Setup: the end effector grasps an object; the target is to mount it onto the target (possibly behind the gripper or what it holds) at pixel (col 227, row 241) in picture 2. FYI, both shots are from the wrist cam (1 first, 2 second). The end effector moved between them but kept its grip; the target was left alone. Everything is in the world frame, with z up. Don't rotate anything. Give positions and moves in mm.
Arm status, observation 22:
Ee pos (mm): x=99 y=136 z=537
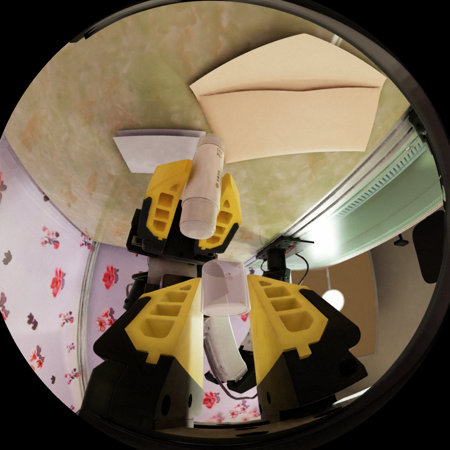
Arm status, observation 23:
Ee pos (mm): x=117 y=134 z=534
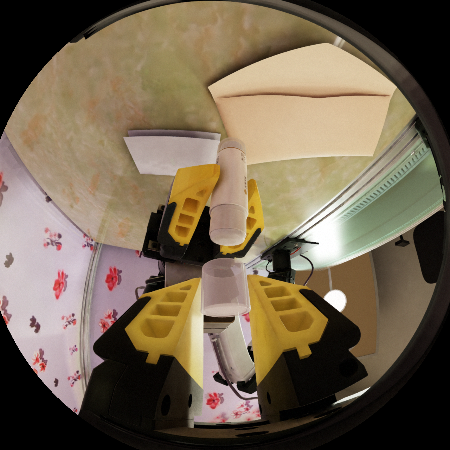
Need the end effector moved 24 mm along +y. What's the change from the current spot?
x=0 y=24 z=0
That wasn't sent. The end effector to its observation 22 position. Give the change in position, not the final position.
x=-18 y=2 z=3
